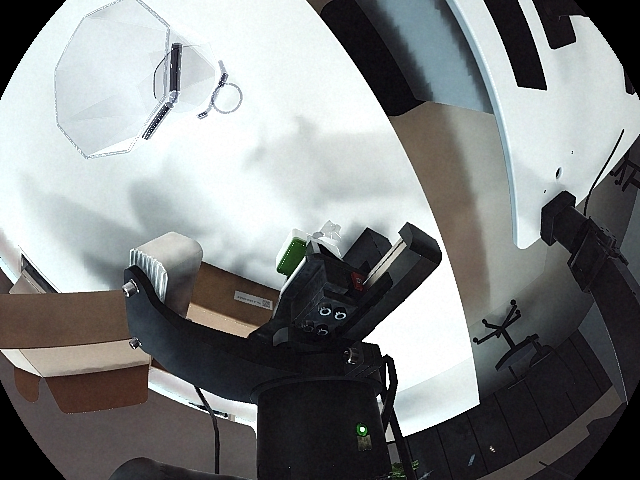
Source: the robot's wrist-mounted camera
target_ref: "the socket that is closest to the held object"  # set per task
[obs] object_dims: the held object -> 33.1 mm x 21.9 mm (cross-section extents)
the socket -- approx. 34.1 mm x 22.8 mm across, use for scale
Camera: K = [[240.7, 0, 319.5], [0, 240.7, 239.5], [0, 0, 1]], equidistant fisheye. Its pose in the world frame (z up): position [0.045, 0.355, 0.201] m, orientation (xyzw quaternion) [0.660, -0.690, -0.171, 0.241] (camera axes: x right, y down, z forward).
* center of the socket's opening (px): [358, 280]
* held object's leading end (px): [331, 268]
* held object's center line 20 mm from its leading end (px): [310, 260]
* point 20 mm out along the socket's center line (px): [340, 273]
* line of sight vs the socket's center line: 56°
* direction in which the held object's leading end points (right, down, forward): [0.85, 0.39, 0.35]
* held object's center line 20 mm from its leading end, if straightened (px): [310, 260]
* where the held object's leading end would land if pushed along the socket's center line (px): [359, 280]

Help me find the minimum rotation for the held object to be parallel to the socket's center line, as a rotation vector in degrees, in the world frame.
[1, -1, -1]

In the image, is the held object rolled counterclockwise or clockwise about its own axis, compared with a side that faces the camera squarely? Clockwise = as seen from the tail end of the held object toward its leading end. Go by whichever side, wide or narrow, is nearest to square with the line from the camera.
clockwise
